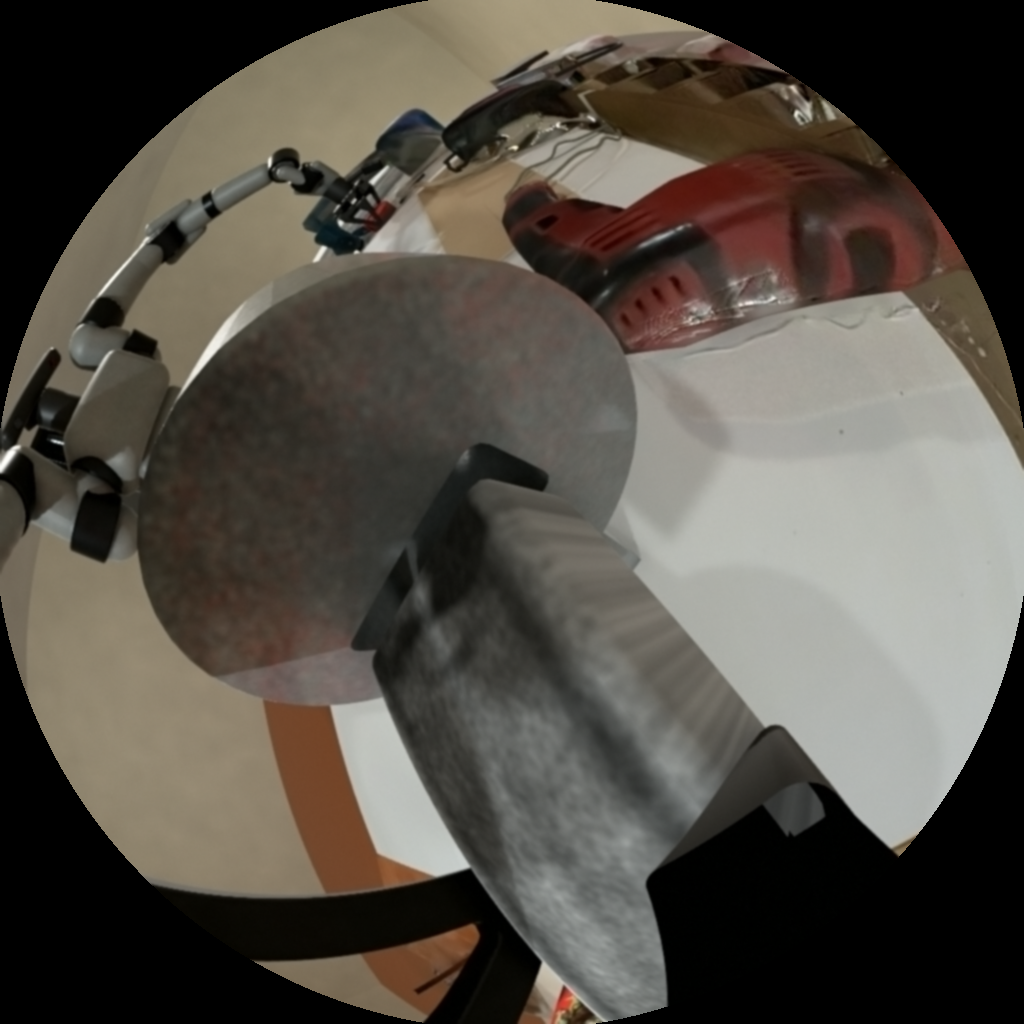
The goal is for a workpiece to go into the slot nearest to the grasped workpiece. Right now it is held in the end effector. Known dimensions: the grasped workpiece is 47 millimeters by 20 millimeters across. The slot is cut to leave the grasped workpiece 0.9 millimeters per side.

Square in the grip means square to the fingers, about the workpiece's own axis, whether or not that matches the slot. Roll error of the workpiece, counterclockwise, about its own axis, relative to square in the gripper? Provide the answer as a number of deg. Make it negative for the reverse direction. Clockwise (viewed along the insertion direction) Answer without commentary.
7
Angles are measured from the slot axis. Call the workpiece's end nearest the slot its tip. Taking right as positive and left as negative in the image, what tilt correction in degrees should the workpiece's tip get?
-5°
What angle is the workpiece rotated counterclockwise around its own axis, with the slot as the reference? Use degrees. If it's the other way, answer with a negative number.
7
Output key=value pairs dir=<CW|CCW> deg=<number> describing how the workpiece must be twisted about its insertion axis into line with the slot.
dir=CW deg=7
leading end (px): (452, 585)
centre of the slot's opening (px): (443, 569)
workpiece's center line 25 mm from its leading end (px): (526, 711)
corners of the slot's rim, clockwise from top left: (474, 436), (554, 475), (428, 645), (346, 652)
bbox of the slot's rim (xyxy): [346, 436, 554, 652]
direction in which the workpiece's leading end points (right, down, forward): [-0.50, -0.64, 0.59]
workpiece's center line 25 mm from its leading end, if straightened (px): (537, 703)
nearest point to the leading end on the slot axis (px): (454, 585)
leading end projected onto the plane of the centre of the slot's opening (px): (441, 569)
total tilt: 5°
